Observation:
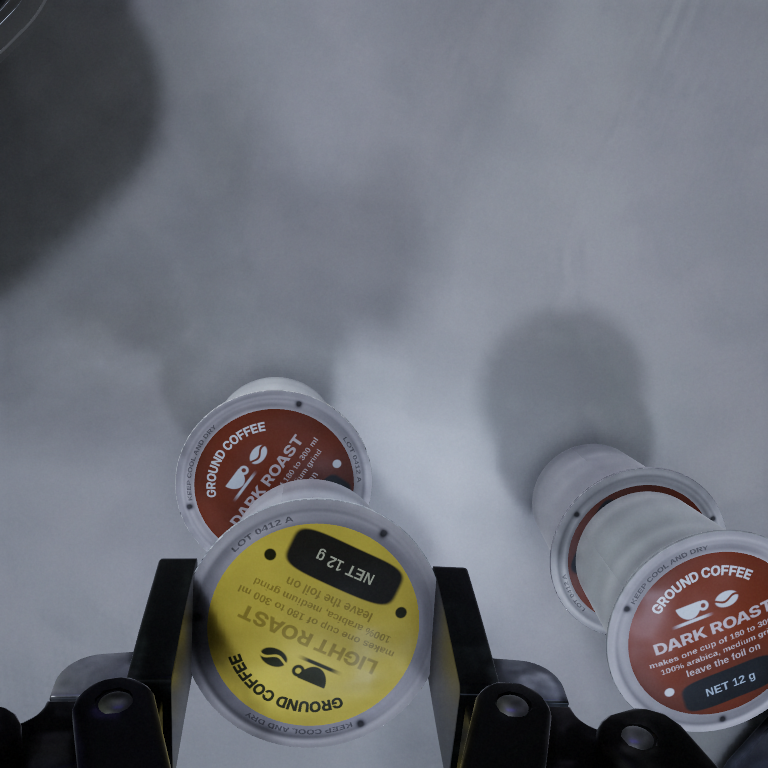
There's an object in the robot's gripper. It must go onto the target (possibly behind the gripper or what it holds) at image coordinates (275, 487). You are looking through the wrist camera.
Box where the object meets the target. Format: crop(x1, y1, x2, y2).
crop(90, 280, 510, 700)
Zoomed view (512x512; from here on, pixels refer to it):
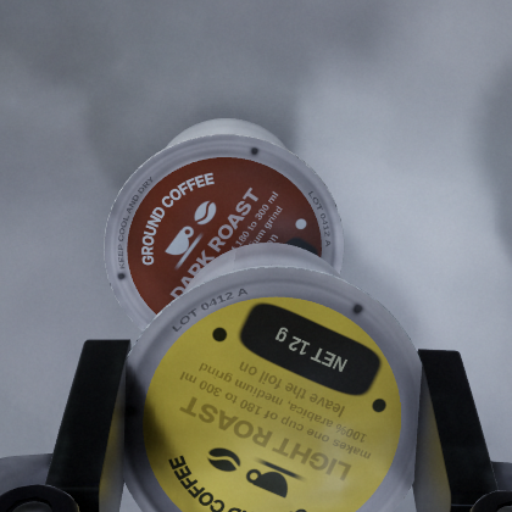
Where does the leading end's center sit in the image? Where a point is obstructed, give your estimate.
(267, 332)
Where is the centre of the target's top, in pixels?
(226, 253)
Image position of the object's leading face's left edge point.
(172, 337)
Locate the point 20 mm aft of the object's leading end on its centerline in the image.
(269, 367)
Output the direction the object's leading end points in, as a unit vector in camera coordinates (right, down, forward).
[-0.10, -0.13, 0.99]
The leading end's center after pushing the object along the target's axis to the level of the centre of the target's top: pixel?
(264, 299)
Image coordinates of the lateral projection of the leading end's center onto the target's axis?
(225, 283)
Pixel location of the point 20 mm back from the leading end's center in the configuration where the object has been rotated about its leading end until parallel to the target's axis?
(270, 378)
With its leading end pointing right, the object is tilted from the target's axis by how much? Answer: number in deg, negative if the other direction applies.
0.3
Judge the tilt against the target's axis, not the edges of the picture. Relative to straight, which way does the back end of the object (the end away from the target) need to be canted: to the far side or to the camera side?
Far side
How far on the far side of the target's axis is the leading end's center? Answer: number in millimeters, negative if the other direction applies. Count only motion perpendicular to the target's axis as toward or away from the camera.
10.7
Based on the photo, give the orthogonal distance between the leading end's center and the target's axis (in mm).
13.3 mm
